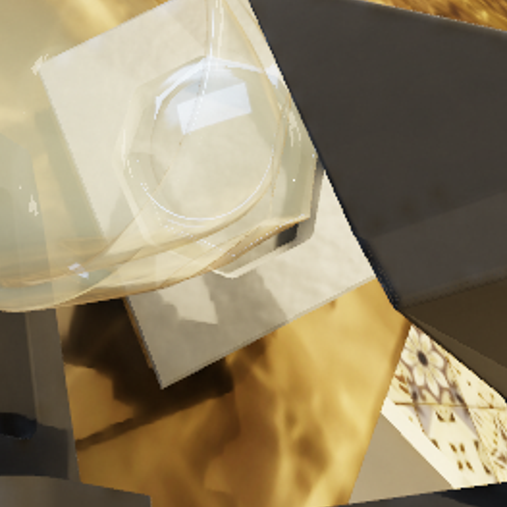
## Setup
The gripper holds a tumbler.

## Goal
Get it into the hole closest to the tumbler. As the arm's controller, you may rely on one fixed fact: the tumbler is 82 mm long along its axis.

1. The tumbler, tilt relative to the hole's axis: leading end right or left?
Right
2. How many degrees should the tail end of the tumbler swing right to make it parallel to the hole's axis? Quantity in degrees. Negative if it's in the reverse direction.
27
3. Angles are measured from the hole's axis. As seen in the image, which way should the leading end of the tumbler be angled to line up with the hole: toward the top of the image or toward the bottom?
top
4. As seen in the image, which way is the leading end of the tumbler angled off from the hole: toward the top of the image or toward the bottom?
bottom
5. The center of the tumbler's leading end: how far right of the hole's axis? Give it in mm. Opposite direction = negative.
0.4
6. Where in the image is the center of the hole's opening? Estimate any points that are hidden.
(214, 154)
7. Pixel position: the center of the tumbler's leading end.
(217, 143)
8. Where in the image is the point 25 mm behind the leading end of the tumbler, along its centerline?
(177, 124)
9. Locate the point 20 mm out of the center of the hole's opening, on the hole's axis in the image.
(216, 143)
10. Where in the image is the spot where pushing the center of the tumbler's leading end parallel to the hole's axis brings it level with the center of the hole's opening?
(216, 155)
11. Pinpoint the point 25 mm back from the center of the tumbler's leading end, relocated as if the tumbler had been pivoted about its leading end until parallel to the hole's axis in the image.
(220, 124)
